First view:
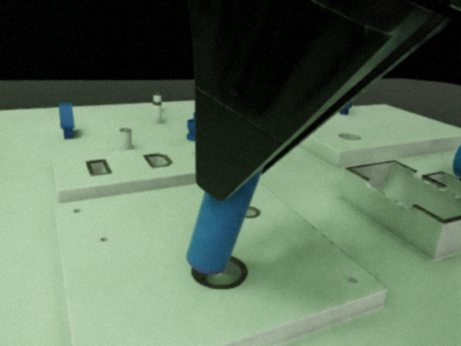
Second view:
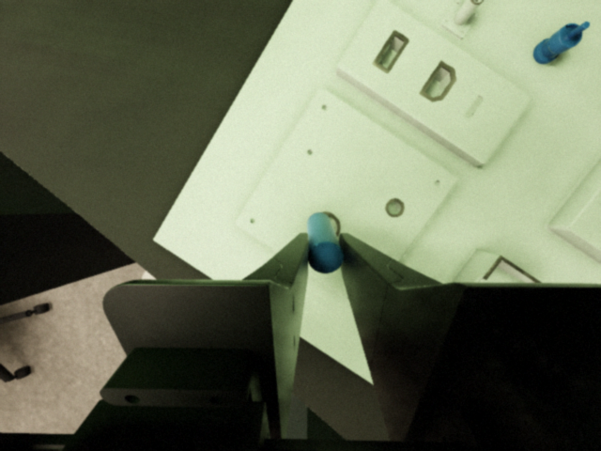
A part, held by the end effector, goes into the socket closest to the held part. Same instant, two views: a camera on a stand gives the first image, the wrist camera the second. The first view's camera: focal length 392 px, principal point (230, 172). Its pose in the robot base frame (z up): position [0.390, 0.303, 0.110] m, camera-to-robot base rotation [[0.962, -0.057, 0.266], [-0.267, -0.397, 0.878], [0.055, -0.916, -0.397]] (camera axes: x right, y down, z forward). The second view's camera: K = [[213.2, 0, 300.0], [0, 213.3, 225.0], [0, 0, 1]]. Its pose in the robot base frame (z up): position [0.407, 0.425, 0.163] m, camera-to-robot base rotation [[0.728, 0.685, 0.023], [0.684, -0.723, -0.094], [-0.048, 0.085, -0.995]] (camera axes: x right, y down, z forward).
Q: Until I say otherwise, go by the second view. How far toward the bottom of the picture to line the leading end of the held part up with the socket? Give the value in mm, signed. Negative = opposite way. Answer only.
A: 3

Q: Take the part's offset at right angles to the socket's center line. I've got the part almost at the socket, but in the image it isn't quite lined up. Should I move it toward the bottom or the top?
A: bottom

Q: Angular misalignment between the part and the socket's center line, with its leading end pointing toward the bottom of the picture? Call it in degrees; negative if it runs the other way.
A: -13.6

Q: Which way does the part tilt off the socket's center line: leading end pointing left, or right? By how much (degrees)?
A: left, 1.5°

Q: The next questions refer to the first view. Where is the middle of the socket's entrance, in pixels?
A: (219, 270)

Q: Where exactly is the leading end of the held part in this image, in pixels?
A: (206, 259)

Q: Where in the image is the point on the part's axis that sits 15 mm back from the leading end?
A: (216, 229)

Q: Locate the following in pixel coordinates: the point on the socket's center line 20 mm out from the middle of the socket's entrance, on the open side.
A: (222, 225)

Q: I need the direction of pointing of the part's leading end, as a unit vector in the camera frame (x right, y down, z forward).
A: [-0.27, 0.84, 0.47]

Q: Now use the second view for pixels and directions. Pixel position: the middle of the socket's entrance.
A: (324, 227)

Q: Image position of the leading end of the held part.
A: (318, 223)

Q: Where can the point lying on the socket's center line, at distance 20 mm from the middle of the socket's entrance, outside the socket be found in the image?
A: (326, 231)

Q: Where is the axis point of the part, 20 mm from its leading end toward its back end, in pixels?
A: (321, 234)

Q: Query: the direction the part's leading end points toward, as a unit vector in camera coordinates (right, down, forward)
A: [0.02, -0.32, 0.95]

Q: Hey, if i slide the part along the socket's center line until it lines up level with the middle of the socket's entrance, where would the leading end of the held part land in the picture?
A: (318, 223)

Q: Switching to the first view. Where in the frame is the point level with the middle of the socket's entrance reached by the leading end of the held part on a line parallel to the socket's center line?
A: (206, 273)
